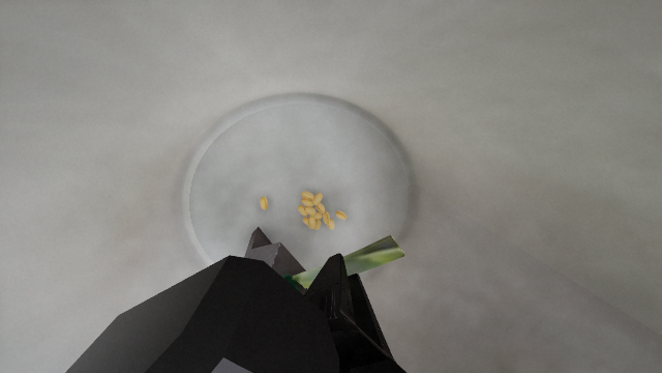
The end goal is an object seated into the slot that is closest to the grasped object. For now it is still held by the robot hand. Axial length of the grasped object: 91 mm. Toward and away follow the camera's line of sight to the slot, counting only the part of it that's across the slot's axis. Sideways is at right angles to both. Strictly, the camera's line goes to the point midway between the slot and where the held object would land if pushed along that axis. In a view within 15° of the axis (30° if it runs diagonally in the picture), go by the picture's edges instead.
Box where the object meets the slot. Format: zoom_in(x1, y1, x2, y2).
zoom_in(250, 210, 380, 340)
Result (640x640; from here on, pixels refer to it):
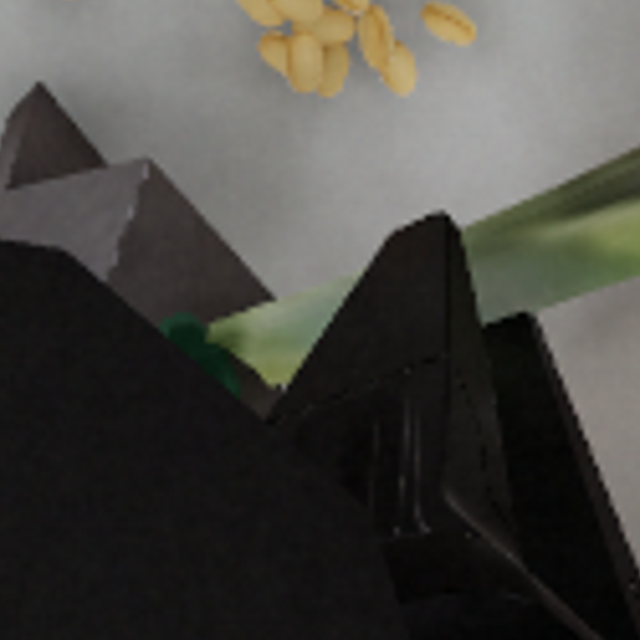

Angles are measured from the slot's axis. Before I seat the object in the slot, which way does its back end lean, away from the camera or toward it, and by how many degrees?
Toward the camera, by 6 degrees.

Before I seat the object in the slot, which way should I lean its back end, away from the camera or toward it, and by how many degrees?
Away from the camera, by 6 degrees.

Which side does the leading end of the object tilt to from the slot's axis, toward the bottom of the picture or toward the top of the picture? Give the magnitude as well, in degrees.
9° down

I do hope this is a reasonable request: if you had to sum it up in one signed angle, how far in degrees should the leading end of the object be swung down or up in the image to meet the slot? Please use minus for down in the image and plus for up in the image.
+9°

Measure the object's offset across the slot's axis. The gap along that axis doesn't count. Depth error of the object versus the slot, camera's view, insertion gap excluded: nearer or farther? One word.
farther

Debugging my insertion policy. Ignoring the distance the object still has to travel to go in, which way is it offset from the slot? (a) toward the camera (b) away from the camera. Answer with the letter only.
b

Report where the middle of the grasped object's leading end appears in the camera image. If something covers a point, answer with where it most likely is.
(239, 350)

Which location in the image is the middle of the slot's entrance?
(202, 363)

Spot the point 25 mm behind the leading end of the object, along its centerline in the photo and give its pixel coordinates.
(356, 305)

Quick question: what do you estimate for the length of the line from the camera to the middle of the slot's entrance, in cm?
18.2 cm

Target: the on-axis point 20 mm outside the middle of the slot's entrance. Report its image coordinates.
(308, 345)

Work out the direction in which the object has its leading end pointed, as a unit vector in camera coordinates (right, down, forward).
[-0.83, 0.45, 0.32]

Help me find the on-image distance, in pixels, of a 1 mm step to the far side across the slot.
3.5

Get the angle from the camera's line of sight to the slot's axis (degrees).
56

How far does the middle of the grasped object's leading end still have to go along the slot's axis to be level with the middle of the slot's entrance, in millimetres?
1.4 mm

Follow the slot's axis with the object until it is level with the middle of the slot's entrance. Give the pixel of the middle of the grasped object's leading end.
(232, 351)
